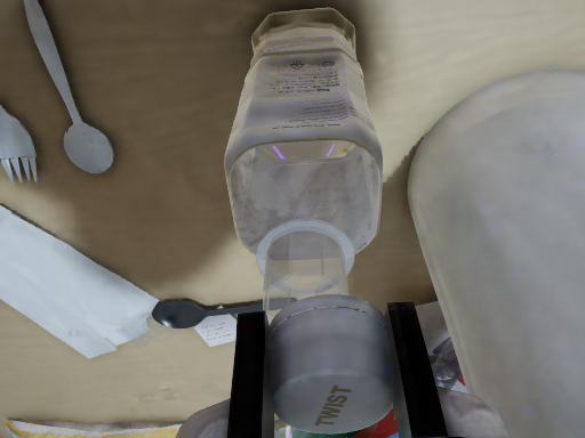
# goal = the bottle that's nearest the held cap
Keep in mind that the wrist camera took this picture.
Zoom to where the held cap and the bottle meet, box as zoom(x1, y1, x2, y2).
zoom(160, 158, 440, 438)
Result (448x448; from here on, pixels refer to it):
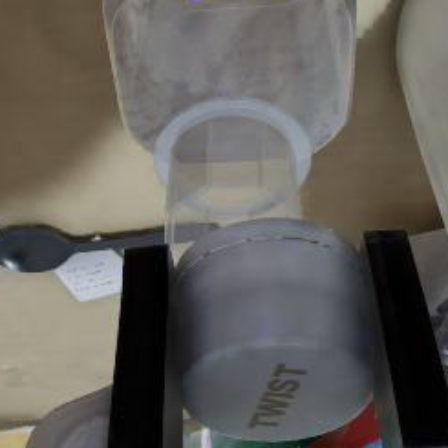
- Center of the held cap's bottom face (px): (268, 278)
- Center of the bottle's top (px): (231, 234)
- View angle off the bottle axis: 47 degrees
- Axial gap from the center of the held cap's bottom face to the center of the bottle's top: 13.8 mm
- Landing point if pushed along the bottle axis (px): (265, 219)
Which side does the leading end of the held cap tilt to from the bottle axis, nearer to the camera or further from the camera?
Nearer
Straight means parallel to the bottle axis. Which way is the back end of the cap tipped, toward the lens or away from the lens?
Away from the lens
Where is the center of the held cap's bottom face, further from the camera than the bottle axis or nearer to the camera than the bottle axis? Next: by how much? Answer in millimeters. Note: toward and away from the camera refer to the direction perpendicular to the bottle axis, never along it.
Nearer, 3.9 mm
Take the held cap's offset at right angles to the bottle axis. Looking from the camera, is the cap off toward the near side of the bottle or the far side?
Near side
